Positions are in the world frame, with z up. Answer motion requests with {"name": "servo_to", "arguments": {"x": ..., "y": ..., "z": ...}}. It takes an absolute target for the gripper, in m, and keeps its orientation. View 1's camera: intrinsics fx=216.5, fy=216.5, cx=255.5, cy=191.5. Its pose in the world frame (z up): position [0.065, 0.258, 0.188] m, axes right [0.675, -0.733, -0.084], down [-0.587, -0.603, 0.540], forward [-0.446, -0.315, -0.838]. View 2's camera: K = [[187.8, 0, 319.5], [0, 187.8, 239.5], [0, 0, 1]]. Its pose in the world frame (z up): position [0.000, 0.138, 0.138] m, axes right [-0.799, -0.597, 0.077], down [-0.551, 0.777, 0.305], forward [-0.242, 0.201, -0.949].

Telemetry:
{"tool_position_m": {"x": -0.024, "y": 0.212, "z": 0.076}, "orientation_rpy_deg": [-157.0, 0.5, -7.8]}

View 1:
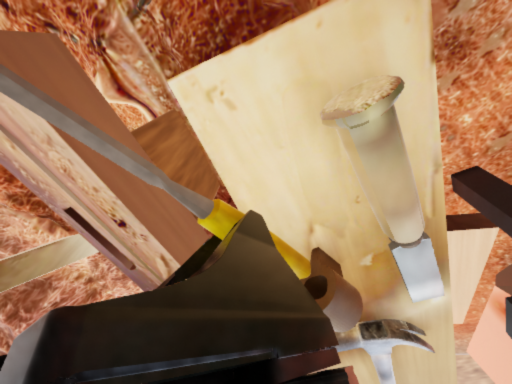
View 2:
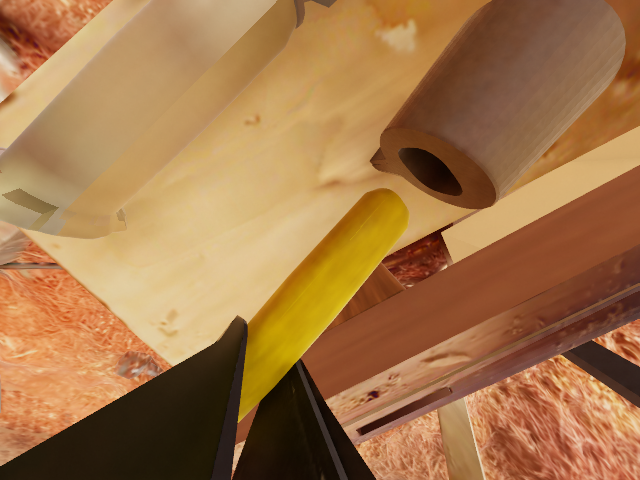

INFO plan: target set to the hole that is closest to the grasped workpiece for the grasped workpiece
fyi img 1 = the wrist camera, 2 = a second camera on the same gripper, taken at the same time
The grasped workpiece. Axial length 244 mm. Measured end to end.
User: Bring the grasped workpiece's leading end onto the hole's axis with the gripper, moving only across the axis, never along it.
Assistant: {"name": "servo_to", "arguments": {"x": -0.022, "y": 0.212, "z": 0.087}}
